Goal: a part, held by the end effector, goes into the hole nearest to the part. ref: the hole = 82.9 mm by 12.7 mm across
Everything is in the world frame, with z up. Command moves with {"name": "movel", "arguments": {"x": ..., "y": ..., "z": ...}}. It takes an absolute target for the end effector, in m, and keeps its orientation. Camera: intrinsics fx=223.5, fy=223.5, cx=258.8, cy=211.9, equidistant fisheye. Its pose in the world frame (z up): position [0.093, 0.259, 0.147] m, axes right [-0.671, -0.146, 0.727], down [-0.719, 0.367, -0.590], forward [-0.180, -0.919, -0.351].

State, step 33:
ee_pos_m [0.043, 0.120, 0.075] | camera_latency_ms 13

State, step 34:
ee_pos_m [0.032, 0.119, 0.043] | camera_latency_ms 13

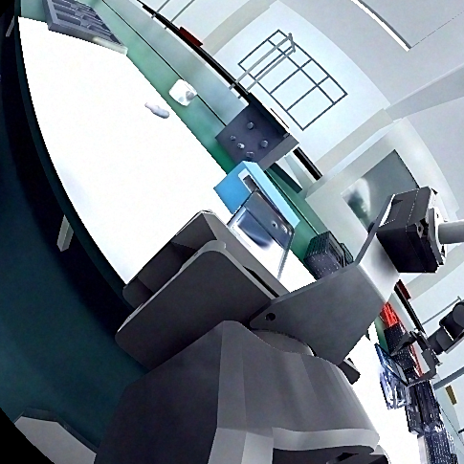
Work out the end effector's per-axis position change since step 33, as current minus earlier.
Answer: [-0.011, -0.001, -0.032]

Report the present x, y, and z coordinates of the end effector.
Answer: [0.032, 0.119, 0.043]
